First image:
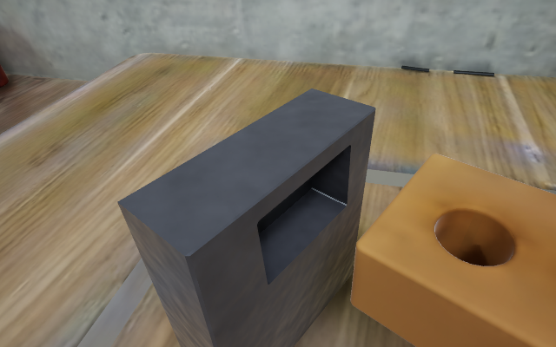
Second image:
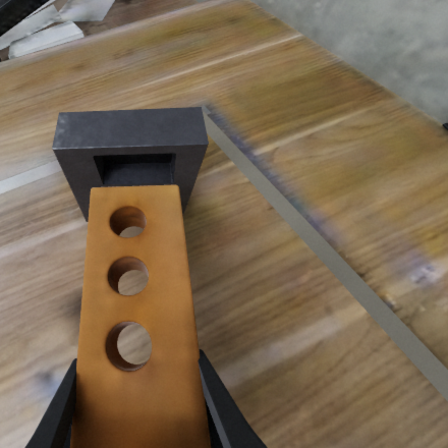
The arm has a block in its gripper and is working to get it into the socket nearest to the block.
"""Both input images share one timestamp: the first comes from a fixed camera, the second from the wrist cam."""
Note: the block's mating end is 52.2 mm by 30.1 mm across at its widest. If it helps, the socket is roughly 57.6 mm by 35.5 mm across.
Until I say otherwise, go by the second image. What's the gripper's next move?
Shift the block 13 mm away from the camera. Then guide it straight in.
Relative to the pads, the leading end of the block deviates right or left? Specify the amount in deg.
Right, 4°
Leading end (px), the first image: (392, 224)
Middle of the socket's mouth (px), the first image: (311, 212)
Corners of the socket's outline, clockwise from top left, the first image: (257, 222), (353, 141), (346, 205), (264, 289)
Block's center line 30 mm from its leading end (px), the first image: (494, 274)
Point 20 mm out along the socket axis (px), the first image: (356, 236)
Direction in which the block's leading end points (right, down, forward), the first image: [-0.76, -0.38, 0.53]
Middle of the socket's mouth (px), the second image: (136, 170)
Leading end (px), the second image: (136, 198)
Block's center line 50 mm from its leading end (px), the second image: (138, 281)
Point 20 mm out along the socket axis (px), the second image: (136, 193)
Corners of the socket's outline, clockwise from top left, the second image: (92, 155), (179, 152), (173, 182), (100, 184)
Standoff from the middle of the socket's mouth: 31 mm
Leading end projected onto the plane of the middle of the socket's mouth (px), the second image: (136, 158)
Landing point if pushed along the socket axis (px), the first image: (311, 185)
